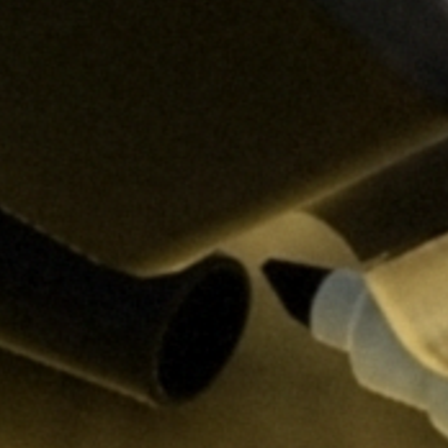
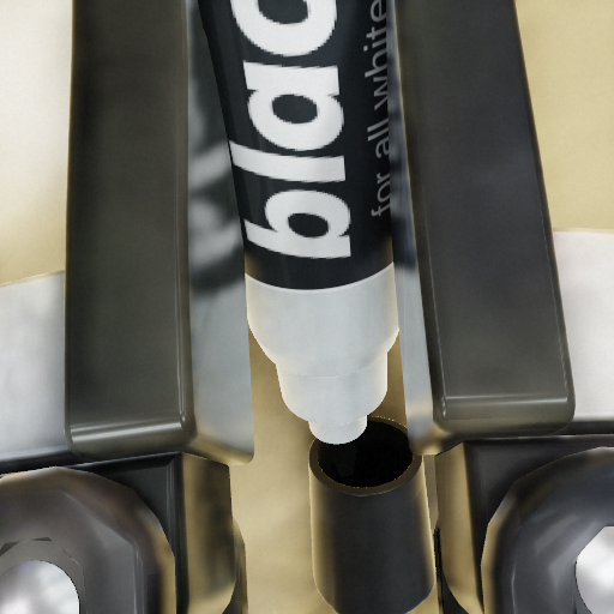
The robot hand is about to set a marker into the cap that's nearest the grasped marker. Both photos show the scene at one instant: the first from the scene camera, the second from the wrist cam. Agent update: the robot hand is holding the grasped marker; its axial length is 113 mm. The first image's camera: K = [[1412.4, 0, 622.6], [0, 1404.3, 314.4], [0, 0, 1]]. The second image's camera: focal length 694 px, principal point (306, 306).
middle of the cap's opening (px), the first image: (203, 334)
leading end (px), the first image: (267, 275)
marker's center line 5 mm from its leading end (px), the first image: (313, 291)
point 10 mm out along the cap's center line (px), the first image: (293, 376)
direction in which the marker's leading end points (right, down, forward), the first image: [-0.91, -0.29, 0.29]
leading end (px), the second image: (343, 466)
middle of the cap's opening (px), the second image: (364, 452)
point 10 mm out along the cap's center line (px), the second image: (360, 393)
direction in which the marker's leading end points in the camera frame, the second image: [0.10, 0.80, 0.59]
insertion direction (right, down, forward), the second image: [0.10, 0.86, 0.50]
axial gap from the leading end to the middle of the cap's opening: 4.6 mm
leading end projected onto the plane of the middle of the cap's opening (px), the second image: (346, 493)
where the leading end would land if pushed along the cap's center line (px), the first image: (225, 256)

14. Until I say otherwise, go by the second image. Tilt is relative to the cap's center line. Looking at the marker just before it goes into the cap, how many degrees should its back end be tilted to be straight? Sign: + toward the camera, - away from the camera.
-6°

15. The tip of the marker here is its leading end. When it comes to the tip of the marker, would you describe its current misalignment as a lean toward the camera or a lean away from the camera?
Away

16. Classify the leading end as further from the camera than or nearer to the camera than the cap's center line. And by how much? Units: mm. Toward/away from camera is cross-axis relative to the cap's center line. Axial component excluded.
7.4 mm nearer

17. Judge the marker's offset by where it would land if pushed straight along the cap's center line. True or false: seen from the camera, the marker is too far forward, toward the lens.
True

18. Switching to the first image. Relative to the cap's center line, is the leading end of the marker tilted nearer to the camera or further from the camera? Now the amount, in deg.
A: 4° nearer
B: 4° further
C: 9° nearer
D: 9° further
B

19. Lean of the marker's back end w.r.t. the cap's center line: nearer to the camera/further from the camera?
nearer
